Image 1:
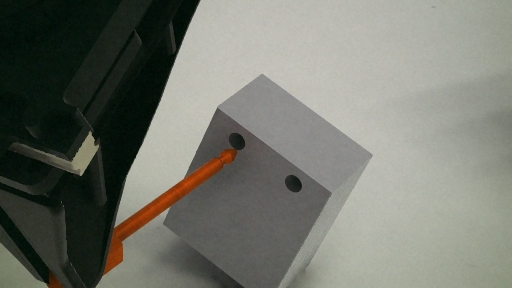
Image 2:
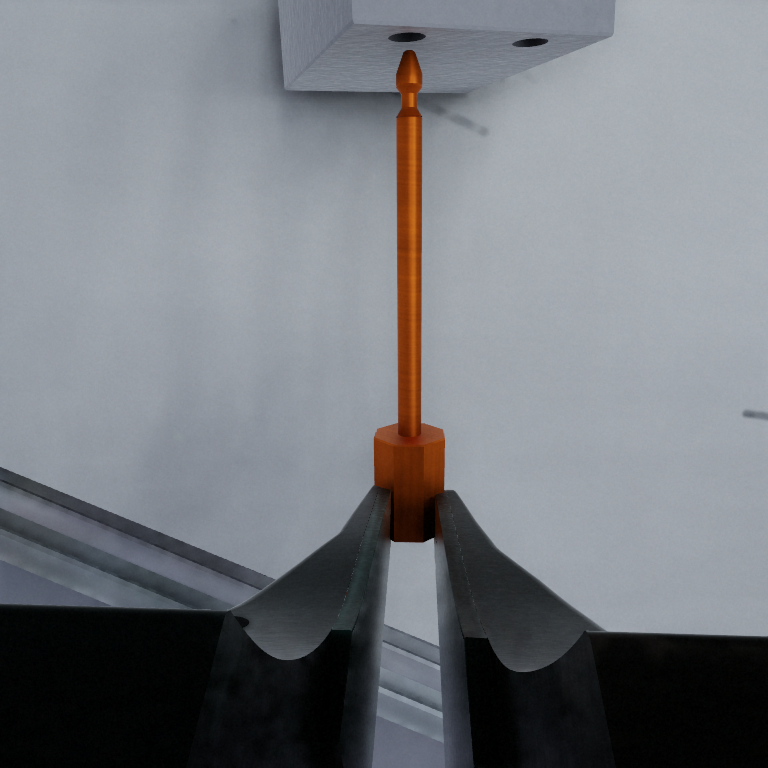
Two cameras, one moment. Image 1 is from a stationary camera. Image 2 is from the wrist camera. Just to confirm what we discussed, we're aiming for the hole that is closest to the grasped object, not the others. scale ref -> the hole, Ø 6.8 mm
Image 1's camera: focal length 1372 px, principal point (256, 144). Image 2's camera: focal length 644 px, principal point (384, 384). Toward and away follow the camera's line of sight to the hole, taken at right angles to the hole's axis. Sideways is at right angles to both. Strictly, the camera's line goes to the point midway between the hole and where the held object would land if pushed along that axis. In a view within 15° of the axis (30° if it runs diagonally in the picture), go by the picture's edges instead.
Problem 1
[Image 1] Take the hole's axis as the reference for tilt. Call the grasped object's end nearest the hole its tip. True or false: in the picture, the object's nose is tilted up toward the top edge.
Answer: False
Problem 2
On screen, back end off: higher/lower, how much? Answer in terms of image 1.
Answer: Higher, 2°
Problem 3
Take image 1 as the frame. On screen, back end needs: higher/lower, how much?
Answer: Lower, 2°
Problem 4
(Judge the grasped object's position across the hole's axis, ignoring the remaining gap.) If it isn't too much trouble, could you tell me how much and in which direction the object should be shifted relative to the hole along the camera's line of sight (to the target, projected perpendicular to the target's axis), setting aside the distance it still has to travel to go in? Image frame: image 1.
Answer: 2.2 mm toward the camera
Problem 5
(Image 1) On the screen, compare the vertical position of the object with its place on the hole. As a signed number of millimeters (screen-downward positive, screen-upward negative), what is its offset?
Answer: +2.3 mm
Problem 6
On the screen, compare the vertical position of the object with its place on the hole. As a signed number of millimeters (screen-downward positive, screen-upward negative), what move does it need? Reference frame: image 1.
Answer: -2.3 mm
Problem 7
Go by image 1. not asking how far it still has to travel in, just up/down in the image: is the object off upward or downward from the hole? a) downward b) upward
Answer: a
